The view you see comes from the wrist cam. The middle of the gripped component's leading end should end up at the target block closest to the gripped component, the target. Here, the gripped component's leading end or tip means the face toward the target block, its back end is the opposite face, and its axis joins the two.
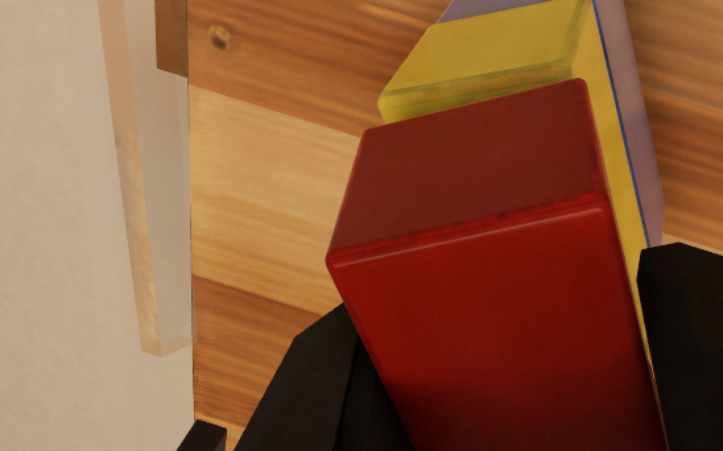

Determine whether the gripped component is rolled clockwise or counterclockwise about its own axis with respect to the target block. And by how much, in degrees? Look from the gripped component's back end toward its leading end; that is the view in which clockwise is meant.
clockwise, 1°

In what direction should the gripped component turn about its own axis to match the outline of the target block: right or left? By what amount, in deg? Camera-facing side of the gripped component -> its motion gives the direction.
left, 1°

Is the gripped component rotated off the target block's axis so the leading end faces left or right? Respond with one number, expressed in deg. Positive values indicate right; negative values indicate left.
-11

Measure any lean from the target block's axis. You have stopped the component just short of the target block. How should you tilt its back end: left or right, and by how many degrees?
Left, 11°

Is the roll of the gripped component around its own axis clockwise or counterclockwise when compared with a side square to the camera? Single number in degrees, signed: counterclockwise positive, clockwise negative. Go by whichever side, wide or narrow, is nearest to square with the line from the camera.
12

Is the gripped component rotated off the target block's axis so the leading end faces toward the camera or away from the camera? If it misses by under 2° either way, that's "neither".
away

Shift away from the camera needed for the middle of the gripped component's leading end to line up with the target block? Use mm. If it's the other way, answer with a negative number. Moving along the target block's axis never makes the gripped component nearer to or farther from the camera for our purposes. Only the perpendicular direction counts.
0.5

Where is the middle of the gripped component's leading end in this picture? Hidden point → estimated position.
(527, 279)

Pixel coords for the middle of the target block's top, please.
(522, 260)

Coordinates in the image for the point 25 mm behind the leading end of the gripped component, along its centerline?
(532, 406)

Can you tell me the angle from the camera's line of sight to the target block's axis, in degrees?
39°

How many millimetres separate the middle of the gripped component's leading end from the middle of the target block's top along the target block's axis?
4.5 mm

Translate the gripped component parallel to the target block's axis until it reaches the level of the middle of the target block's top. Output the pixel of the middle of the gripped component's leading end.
(532, 260)

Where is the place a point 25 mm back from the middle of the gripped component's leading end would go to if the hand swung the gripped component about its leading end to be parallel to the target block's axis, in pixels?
(490, 405)
